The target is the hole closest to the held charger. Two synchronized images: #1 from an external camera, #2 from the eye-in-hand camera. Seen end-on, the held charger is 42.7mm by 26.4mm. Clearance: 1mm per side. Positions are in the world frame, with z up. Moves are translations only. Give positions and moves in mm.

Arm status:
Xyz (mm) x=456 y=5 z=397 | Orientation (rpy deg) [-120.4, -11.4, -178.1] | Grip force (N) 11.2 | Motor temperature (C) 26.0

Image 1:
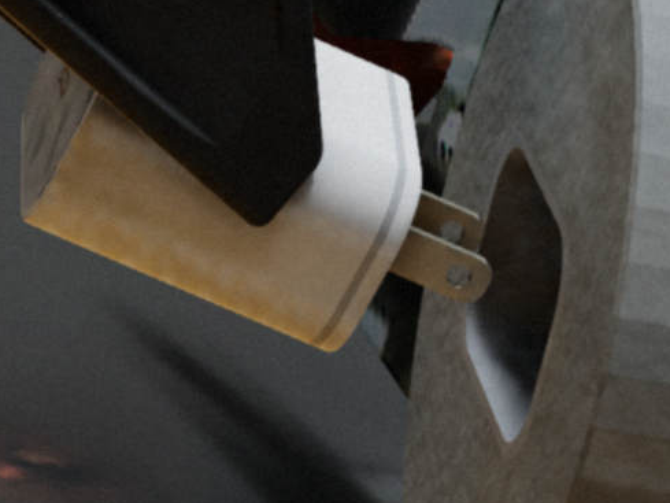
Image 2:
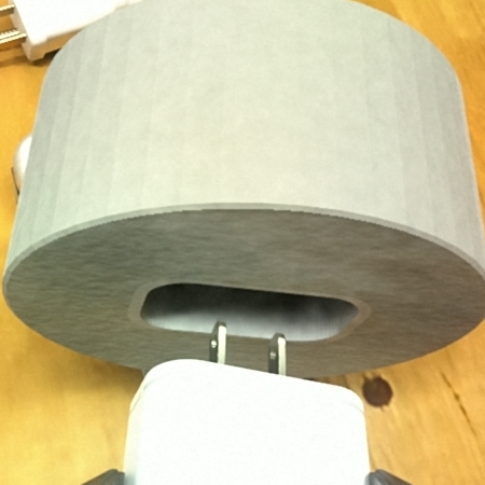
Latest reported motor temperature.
26.0 C
